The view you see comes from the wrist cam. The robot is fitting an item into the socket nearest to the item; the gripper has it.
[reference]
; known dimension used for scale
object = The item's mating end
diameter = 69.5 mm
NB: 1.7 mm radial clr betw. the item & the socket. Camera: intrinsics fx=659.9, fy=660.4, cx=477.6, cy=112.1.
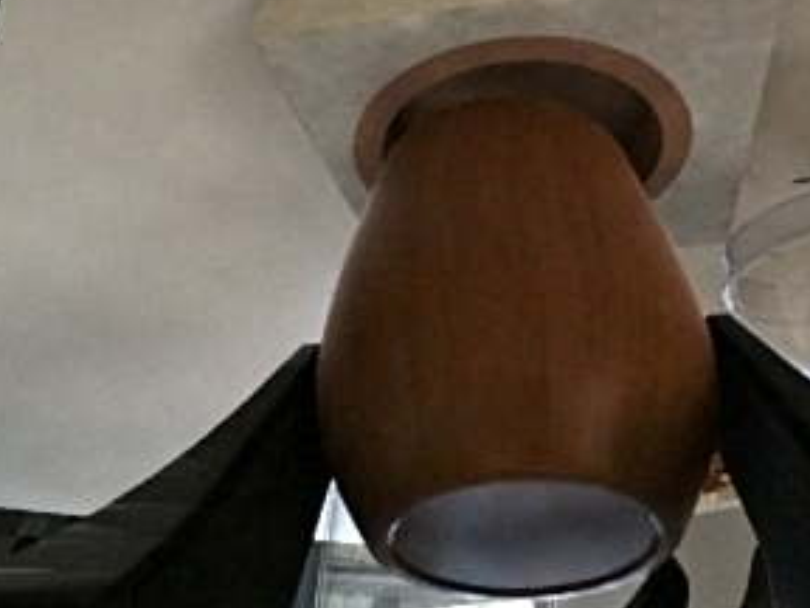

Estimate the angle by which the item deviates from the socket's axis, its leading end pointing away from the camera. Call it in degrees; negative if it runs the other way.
12
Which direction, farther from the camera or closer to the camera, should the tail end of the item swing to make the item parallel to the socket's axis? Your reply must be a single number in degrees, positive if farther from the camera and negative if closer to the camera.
12
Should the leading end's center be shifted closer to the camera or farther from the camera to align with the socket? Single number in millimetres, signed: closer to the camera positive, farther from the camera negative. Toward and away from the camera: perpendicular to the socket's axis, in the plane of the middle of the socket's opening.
4
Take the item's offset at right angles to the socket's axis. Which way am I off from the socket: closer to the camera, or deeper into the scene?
Deeper into the scene.
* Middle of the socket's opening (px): (521, 159)
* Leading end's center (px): (504, 196)
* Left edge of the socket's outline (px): (383, 169)
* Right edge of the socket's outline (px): (662, 150)
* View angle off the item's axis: 44 degrees
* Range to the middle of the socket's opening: 17.3 cm
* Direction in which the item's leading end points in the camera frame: [-0.01, -0.60, 0.80]
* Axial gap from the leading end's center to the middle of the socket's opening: 9 mm
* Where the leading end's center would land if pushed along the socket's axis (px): (502, 169)
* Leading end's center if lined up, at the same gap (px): (524, 187)
